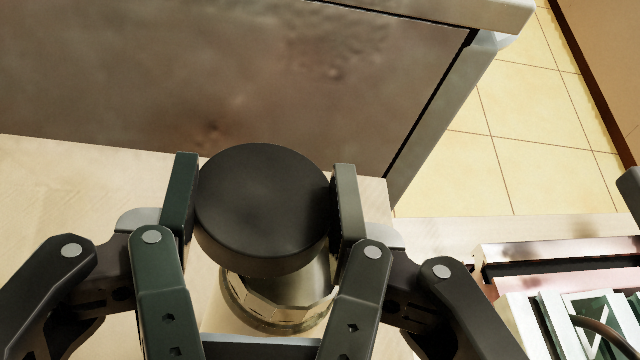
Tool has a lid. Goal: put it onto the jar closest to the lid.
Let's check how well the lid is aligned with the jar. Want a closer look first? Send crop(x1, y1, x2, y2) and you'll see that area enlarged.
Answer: crop(60, 70, 350, 360)
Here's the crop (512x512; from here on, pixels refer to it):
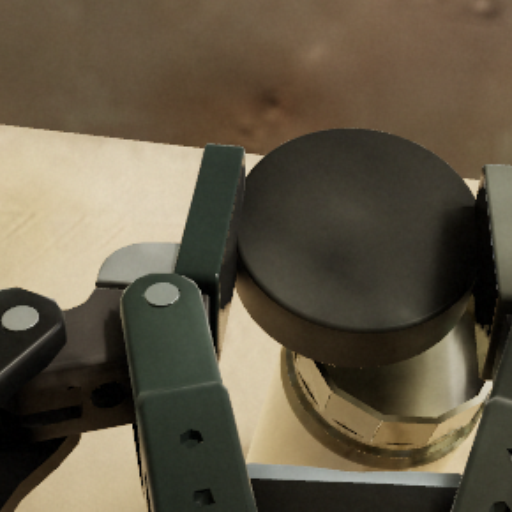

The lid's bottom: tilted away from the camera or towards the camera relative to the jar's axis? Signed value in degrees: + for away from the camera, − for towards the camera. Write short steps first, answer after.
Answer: Bottom at (354, 261)
10 mm back along its center line: (360, 231)
If it were straight, that would be at (364, 233)
The difference has a component of 0.3 px away from the camera
At about 4.32 px/mm, that's 0.3 / 4.32 = 0.1 mm
Its rear end leans asin(0.1 / 10) = 1° that way, so its bottom points towards the camera
So: -1

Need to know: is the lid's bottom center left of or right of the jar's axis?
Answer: left

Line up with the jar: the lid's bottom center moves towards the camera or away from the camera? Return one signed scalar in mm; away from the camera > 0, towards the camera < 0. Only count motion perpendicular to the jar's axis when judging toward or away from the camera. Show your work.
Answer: Bottom at (354, 261), jar at (406, 326)
Gap along the axis ≈ 5.0 mm
Pushed straight on, it lands at (349, 274)
Its miss has a component of 26.5 px away from the camera
Scale that way ≈ 4.29 px/mm
Offset = 26.5 / 4.29 = 6.2 mm
So: -6.2

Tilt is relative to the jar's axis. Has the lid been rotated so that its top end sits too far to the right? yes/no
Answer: no

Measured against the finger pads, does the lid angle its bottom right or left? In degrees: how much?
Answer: left, 2°

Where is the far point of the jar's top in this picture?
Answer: (437, 247)

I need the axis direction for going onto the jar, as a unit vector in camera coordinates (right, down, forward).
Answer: [-0.27, 0.57, 0.77]
